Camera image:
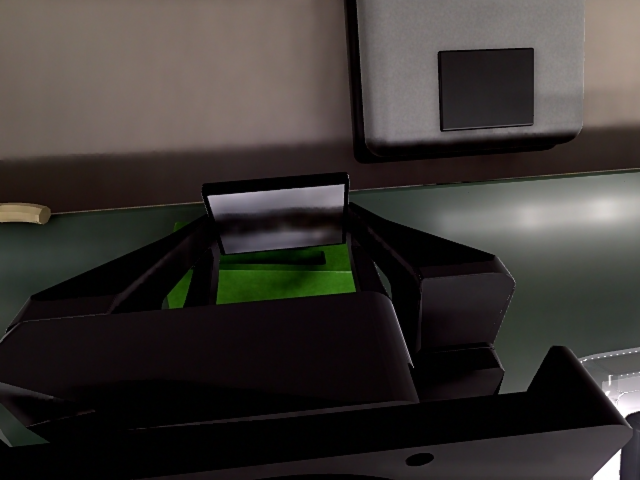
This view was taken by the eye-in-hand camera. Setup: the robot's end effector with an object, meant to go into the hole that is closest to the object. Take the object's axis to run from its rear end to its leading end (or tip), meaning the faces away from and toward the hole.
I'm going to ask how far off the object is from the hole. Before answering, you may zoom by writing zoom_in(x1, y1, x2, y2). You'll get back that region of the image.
zoom_in(140, 60, 420, 340)
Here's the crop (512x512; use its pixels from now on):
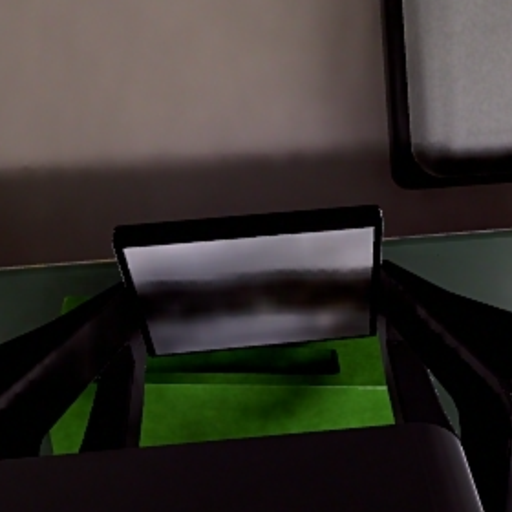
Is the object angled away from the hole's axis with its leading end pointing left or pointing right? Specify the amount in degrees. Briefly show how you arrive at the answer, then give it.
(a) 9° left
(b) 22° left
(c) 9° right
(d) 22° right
Leading end at (263, 339)
30 mm back along its center line: (250, 236)
If it were straight, that would be at (274, 226)
The difference has a component of 23.2 px left
At about 5.17 px/mm, that's 23.2 / 5.17 = 4.5 mm
Its rear end leans asin(4.5 / 30) = 9° that way, so its leading end points right
Answer: c
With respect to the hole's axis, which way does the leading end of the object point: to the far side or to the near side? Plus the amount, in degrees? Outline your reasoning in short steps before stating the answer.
If it were straight, the object would be seen about 48° from end-on
It's seen about 42° from end-on
Its rear end leans 48 - 42 = 6° to the near side, so its leading end points to the far side
Answer: 6° to the far side
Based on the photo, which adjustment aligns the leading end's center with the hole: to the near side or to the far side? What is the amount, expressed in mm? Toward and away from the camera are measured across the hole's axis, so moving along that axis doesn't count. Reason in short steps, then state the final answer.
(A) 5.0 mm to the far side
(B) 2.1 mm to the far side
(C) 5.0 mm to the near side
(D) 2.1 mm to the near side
Leading end at (263, 339), hole at (221, 359)
Gap along the axis ≈ 5.0 mm
Pushed straight in, it lands at (262, 355)
Its miss has a component of 6.2 px to the far side
Scale that way ≈ 3.02 px/mm
Offset = 6.2 / 3.02 = 2.1 mm
Answer: D
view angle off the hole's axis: 46°
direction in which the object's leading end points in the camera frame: [0.02, 0.67, 0.74]
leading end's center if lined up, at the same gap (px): (221, 343)
